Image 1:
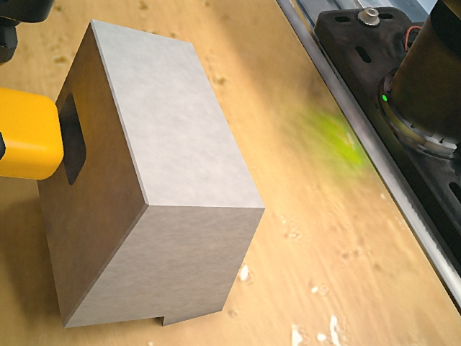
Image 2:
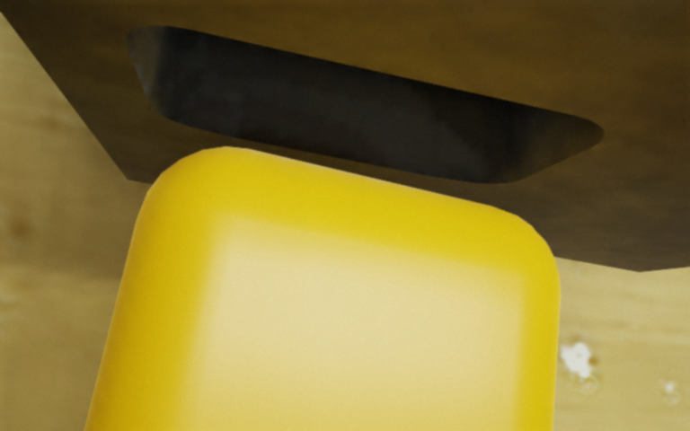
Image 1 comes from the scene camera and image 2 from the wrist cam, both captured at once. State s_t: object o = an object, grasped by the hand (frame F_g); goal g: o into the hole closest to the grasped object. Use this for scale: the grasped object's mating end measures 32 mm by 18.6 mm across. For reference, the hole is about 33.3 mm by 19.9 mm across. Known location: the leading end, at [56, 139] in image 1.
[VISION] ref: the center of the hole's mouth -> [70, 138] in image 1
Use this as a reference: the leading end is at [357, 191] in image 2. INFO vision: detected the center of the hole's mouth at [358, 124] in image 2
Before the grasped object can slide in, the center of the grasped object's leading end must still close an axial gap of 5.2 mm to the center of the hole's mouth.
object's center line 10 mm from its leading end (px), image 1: [28, 135]
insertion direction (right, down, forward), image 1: [0.80, 0.06, 0.60]
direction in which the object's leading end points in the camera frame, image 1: [0.78, 0.11, 0.62]
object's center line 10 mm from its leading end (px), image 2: [338, 321]
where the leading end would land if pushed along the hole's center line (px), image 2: [367, 127]
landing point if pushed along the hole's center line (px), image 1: [70, 140]

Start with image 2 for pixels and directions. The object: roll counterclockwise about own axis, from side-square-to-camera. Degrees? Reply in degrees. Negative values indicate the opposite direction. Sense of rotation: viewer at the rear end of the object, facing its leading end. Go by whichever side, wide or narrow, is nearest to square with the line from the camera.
-14

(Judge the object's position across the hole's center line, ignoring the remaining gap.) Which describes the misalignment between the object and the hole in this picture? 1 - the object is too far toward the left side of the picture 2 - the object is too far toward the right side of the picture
2

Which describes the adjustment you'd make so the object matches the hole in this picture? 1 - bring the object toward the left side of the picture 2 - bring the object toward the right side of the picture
1

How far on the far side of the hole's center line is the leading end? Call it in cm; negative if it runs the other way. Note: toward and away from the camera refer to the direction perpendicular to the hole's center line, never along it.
0.04

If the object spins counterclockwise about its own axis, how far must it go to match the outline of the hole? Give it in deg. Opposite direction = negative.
4

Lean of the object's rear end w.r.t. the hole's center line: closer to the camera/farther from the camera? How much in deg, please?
closer, 3°

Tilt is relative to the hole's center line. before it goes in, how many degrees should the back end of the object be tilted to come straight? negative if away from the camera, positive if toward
-3°

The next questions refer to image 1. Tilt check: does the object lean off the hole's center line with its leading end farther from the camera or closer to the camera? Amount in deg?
farther, 2°

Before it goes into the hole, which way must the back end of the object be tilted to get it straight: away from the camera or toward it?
The back end must be tilted 2° away from the camera.

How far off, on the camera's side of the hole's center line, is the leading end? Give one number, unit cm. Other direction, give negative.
0.03

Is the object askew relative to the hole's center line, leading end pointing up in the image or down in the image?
down

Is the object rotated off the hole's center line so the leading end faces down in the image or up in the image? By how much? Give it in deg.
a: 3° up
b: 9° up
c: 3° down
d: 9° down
c
